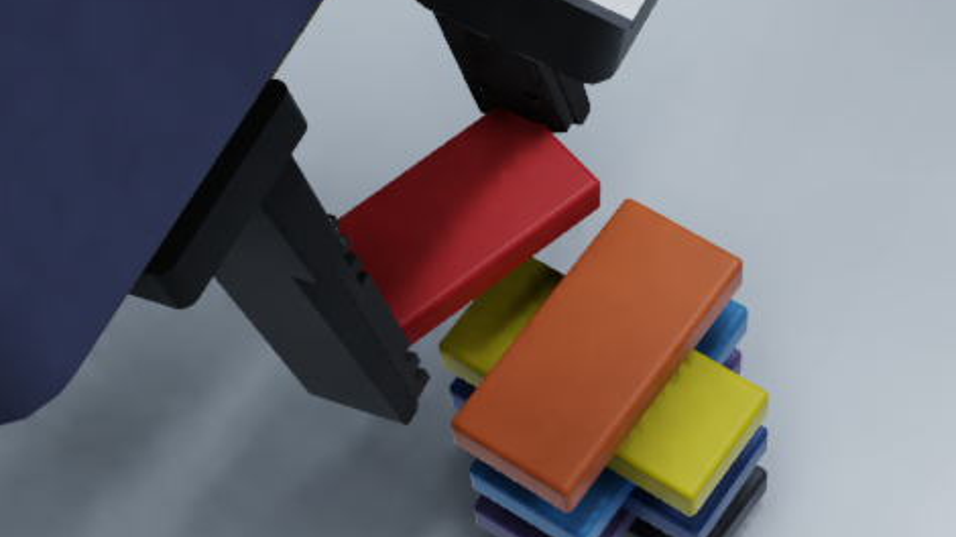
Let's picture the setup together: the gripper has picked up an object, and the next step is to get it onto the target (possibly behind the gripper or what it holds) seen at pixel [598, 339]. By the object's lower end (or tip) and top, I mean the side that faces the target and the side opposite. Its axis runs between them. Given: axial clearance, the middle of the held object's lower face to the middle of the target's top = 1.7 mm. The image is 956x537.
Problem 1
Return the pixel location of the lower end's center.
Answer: x=439, y=247
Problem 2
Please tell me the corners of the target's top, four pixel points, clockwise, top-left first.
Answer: x=626, y=191, x=747, y=258, x=567, y=498, x=445, y=422
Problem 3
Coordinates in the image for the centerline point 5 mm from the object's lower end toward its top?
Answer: x=437, y=229
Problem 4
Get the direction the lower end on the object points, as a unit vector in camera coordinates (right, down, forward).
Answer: [0.08, 0.45, 0.89]
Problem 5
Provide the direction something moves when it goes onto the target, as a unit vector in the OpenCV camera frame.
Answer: [0.12, 0.46, 0.88]
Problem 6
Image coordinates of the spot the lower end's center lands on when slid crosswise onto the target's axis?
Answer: x=597, y=333
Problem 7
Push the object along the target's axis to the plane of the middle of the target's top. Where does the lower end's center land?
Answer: x=441, y=253
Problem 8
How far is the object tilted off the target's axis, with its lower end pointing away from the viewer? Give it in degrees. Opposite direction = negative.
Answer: 1
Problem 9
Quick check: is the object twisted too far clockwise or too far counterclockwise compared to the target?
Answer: clockwise
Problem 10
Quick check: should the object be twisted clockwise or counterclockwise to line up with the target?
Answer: counterclockwise
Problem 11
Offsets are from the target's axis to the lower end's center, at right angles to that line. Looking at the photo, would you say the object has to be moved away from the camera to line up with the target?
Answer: No
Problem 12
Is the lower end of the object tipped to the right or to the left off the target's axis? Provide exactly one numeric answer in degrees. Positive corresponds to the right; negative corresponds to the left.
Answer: -2
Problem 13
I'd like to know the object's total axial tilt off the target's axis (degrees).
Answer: 3°
